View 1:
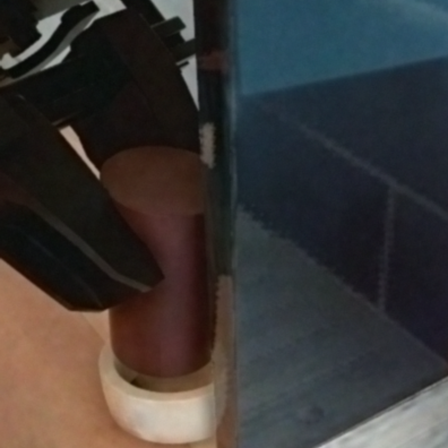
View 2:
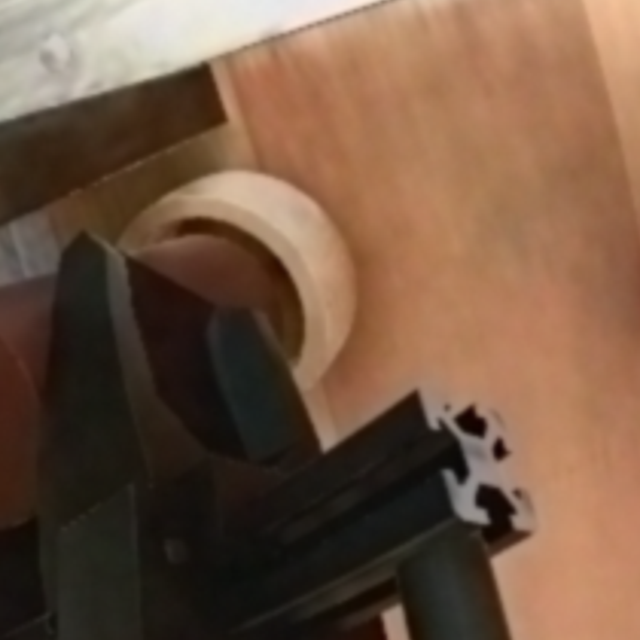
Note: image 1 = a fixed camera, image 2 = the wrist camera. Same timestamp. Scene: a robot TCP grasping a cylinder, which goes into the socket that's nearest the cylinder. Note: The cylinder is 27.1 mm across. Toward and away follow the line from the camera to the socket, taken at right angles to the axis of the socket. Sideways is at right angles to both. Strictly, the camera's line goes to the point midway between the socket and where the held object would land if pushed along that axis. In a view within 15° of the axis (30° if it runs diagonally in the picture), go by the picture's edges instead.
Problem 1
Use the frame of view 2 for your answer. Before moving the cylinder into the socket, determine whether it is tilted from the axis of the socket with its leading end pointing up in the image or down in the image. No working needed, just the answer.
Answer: down
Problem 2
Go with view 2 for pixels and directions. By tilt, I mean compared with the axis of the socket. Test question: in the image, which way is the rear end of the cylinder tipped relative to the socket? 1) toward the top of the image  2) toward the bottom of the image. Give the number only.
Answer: 1
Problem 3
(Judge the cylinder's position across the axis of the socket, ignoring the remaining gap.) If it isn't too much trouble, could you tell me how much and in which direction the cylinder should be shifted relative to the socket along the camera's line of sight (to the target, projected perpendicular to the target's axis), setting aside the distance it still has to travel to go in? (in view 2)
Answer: 3 mm away from the camera
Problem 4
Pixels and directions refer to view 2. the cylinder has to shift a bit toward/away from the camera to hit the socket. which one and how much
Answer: away, 3 mm
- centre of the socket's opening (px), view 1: [177, 351]
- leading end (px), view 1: [165, 341]
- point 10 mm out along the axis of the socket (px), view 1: [172, 323]
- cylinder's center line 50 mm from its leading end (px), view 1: [167, 181]
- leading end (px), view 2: [208, 320]
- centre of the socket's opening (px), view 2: [210, 314]
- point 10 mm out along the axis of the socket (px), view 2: [181, 339]
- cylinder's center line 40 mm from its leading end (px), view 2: [26, 394]
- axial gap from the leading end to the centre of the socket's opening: 6 mm
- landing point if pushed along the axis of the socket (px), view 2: [224, 306]
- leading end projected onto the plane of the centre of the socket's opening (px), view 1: [168, 358]
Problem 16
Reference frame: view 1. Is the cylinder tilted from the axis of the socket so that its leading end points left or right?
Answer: left
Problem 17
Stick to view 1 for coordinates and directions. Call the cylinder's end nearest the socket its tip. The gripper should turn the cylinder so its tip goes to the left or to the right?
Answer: So the tip goes to the right.
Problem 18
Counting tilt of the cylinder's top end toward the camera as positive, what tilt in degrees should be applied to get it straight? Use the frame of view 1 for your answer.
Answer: -8°
